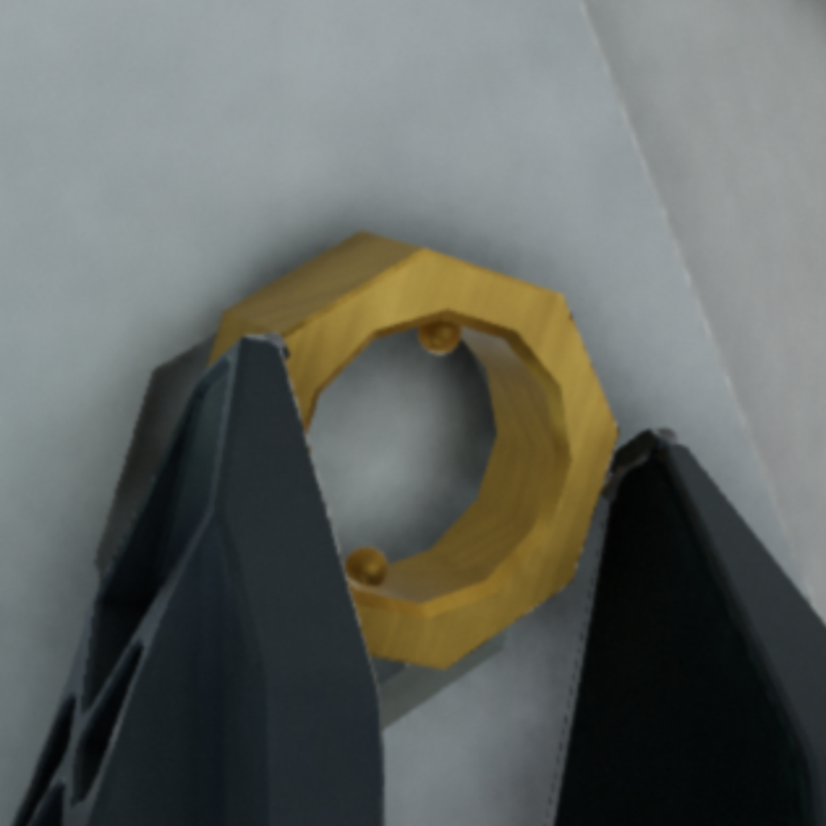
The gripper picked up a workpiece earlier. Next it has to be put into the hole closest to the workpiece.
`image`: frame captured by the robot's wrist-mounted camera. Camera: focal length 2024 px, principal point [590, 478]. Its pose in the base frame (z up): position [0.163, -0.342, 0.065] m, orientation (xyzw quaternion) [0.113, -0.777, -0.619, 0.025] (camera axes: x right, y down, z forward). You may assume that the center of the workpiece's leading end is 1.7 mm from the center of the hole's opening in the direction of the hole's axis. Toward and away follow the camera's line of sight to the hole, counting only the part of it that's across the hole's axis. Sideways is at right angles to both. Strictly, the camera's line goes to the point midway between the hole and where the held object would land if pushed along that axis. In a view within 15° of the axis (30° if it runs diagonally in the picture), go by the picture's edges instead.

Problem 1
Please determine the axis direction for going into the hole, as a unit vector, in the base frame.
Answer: [0.36, 0.86, -0.36]
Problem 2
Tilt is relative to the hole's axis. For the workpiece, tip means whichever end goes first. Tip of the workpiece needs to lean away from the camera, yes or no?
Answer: Yes
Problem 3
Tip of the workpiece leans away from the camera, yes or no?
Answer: No
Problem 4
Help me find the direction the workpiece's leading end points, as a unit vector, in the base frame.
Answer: [0.40, 0.85, -0.35]
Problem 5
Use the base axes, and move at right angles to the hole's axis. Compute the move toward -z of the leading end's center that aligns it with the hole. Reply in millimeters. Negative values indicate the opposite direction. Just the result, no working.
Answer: -6.1
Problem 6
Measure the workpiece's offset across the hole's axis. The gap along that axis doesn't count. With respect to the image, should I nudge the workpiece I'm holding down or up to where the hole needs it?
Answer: down
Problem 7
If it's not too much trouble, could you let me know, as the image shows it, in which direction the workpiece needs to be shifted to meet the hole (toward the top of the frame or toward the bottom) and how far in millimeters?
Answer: Toward the bottom of the frame, 6.2 mm
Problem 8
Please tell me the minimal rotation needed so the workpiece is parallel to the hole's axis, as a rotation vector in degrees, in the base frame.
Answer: [0, 1, 2]
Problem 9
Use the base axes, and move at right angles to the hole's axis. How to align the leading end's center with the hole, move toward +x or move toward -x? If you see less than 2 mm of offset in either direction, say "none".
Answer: none
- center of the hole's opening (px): [339, 518]
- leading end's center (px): [371, 435]
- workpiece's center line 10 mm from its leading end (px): [436, 466]
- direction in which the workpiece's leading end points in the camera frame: [-0.52, -0.22, 0.82]
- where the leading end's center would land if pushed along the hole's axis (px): [361, 430]
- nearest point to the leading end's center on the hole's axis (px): [348, 524]
